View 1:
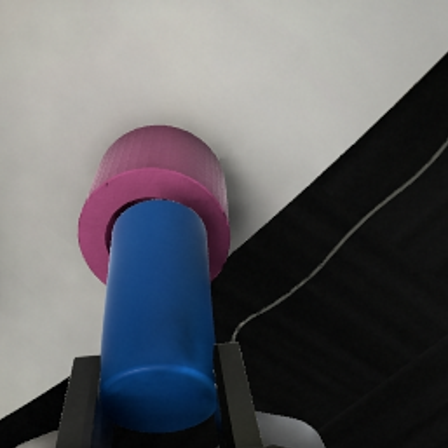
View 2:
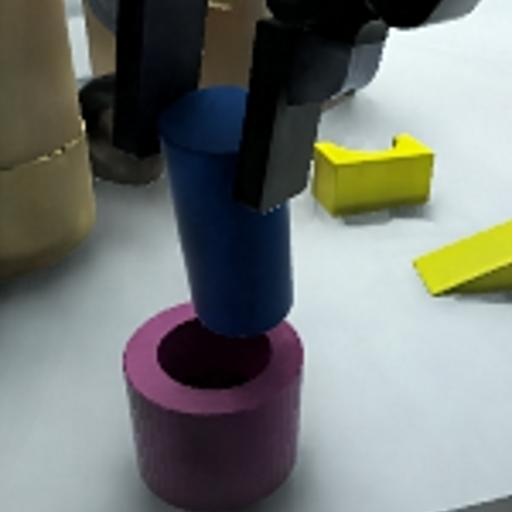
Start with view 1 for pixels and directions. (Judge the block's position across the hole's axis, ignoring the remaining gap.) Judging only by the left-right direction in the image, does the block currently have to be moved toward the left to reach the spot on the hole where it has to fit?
Yes
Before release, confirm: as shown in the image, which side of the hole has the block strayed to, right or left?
Right
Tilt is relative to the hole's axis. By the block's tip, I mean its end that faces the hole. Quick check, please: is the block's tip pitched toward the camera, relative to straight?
Yes
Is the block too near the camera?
Yes
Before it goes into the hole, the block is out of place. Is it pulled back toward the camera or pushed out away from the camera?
Pulled back
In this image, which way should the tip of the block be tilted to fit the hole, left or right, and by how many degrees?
Right, 4.8 degrees
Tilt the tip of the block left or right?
Right
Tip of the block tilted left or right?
Left
